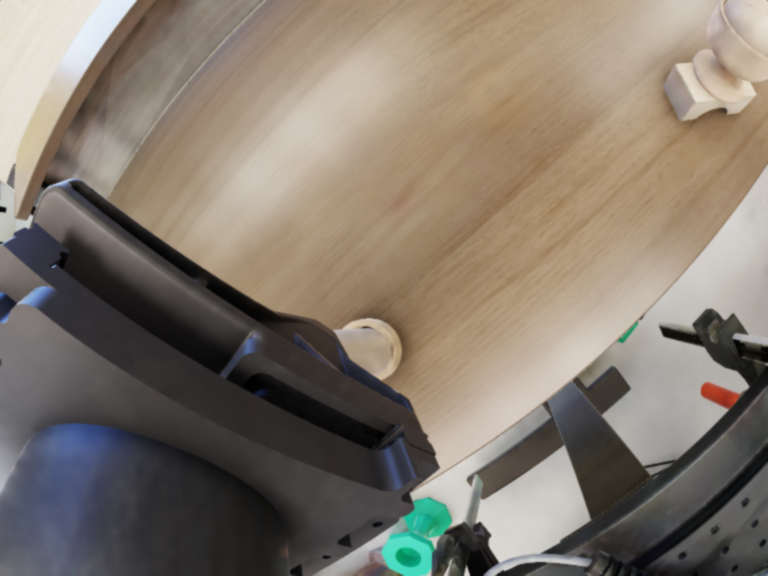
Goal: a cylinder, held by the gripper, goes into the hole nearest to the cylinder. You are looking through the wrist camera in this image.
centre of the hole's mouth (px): (363, 352)
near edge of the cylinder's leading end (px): (390, 345)
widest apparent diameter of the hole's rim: 53 px
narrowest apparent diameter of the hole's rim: 48 px
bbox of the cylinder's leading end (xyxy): [346, 328, 391, 375]
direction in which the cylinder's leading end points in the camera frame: [0.33, 0.08, 0.94]
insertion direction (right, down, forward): [0.33, 0.05, 0.94]
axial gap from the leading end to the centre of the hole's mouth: 0.5 mm
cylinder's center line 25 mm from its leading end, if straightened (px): (351, 357)
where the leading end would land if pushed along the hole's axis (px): (368, 352)

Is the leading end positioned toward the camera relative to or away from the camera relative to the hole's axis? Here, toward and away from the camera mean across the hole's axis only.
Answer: toward

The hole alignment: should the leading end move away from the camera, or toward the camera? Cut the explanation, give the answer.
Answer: away

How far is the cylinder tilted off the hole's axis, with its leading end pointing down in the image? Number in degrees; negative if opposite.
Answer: 1

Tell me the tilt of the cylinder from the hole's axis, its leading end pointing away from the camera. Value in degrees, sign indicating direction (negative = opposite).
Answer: 1

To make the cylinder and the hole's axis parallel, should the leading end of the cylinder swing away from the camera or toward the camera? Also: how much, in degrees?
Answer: toward, 1°
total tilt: 2°
